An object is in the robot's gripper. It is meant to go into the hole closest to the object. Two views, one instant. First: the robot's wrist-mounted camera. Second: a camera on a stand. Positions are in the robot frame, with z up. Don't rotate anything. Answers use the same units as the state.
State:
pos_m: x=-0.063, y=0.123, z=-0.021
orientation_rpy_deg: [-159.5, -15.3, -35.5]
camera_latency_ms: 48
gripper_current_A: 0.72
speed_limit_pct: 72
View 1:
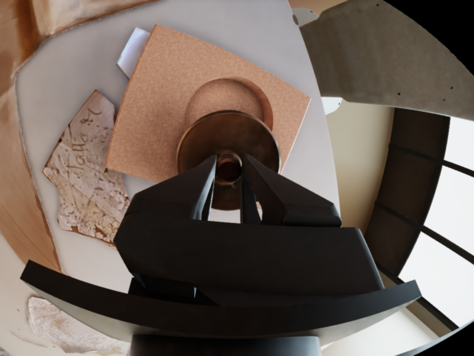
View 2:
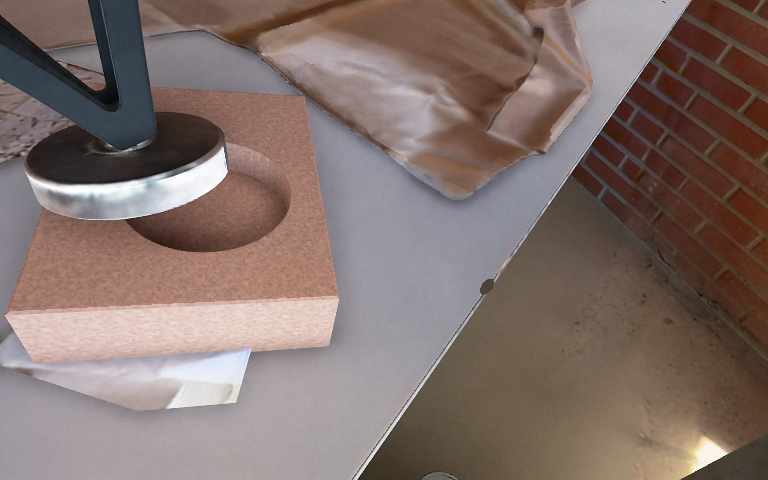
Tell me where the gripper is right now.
x=-0.063, y=0.123, z=-0.021

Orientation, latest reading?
[-159.5, -15.3, -35.5]

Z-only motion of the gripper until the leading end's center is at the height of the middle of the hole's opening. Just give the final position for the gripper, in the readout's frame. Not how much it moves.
x=-0.063, y=0.123, z=-0.032
